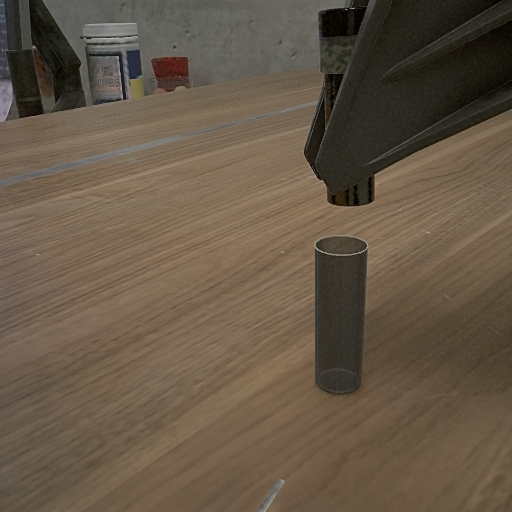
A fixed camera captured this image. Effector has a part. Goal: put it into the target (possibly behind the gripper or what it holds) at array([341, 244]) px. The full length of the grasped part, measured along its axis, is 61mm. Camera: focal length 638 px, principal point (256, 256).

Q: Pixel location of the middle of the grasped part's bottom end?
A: (350, 200)

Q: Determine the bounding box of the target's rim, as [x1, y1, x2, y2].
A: [315, 235, 366, 254]

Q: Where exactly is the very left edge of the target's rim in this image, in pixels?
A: (315, 244)

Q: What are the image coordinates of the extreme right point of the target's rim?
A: (367, 245)

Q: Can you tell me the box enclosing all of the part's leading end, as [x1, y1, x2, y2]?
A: [327, 194, 374, 207]

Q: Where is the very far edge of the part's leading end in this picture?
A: (350, 194)

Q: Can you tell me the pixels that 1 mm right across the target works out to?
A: 2.9

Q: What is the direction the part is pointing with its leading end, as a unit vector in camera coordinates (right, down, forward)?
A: [0.06, 0.94, 0.34]

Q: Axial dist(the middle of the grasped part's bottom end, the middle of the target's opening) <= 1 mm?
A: no

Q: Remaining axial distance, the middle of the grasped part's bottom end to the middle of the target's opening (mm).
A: 17.1 mm

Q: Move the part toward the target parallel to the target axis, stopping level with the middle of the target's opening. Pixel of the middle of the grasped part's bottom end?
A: (349, 248)

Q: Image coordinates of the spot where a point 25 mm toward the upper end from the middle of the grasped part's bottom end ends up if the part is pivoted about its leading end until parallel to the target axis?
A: (352, 126)

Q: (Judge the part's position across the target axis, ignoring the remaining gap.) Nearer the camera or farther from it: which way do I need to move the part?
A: Farther from it.

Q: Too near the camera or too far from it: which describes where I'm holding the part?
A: Too near the camera.

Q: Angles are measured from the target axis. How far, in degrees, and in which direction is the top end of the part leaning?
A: 2.0° to the left

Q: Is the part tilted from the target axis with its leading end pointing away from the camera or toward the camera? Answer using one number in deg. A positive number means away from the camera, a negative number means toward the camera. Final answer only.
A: -2.7

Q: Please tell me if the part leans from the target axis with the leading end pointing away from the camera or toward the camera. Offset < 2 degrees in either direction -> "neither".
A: toward

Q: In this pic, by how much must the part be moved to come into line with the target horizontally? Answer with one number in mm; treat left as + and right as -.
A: +2.9 mm

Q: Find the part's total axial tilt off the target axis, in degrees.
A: 3.4
